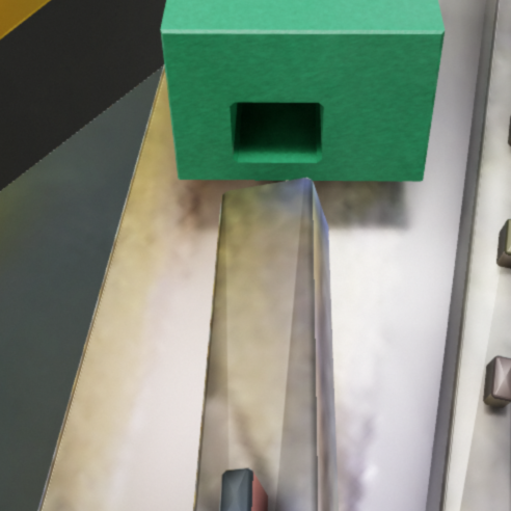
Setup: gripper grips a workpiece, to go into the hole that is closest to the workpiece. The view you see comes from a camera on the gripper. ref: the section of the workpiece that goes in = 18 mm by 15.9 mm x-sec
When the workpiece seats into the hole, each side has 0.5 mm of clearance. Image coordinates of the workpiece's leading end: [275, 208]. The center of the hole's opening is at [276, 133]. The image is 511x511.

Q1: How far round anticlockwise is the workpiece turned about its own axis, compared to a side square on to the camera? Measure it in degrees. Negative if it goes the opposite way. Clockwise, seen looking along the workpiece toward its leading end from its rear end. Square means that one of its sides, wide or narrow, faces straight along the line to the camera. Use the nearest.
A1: 16.0
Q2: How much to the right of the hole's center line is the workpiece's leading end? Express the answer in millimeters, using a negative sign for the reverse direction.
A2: 0.2
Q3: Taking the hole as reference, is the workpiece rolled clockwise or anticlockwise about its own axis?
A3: anticlockwise
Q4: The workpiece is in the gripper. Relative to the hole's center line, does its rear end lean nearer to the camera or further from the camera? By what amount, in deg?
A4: 0.9° further
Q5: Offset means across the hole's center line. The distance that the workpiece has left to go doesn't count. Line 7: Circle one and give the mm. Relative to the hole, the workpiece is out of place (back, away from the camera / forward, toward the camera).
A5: Back, away from the camera, 4.4 mm
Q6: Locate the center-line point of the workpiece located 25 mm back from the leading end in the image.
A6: [273, 314]
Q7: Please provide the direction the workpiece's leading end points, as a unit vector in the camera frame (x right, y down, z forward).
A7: [0.03, -0.67, 0.75]
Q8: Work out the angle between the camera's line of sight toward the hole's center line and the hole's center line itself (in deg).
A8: 42.2
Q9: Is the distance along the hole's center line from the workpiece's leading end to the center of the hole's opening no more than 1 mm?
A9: no
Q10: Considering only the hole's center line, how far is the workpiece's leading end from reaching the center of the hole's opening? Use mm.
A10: 17.0 mm
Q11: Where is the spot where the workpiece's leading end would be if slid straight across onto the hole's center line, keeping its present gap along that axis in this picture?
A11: [275, 192]
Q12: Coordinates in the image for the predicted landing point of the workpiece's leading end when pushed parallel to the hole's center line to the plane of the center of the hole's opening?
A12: [277, 148]
